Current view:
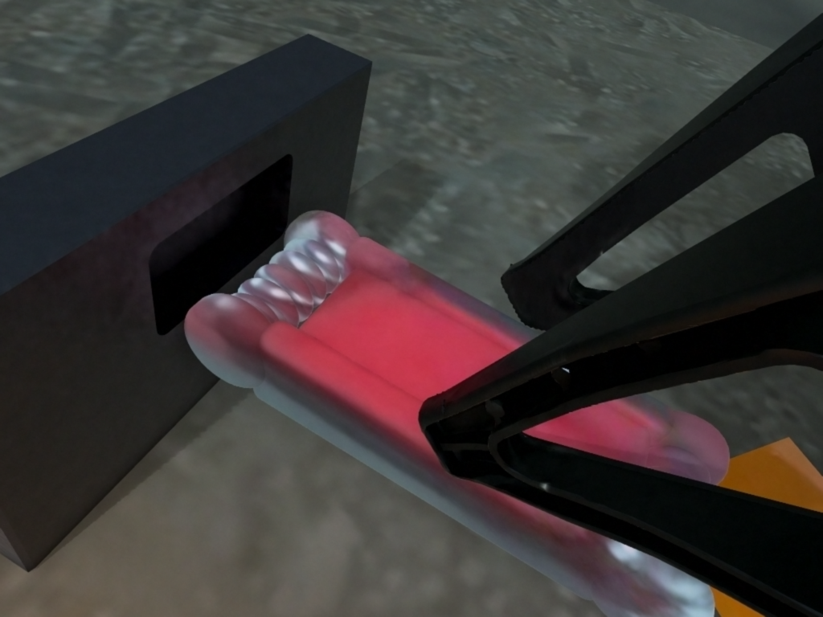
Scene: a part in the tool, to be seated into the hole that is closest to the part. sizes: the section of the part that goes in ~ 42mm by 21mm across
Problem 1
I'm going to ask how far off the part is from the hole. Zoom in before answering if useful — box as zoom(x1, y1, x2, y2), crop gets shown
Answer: zoom(90, 20, 560, 490)
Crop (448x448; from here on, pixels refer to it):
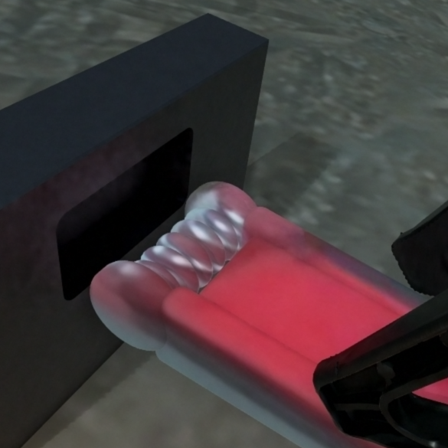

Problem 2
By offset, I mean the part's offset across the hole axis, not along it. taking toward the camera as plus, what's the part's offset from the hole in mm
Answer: -7.1 mm

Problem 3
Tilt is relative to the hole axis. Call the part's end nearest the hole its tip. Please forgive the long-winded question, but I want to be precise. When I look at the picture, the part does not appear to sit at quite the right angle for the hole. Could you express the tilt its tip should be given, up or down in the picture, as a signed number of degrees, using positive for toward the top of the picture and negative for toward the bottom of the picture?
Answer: -3°

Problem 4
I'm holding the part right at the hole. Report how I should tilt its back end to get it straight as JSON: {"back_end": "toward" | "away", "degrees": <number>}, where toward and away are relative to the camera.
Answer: {"back_end": "toward", "degrees": 2}

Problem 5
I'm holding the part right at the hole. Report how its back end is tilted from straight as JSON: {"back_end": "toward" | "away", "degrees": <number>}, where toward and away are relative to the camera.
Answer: {"back_end": "away", "degrees": 2}

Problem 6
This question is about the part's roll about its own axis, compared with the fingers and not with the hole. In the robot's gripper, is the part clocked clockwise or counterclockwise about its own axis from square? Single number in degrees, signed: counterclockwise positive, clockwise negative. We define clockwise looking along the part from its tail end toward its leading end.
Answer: 4
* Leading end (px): x=147, y=238
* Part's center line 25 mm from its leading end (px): x=237, y=291
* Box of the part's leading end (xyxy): [84, 184, 197, 301]
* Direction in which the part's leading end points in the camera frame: [-0.86, -0.49, 0.13]
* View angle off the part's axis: 67°
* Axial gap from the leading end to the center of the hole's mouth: 2.8 mm
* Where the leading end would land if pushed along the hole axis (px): x=137, y=233
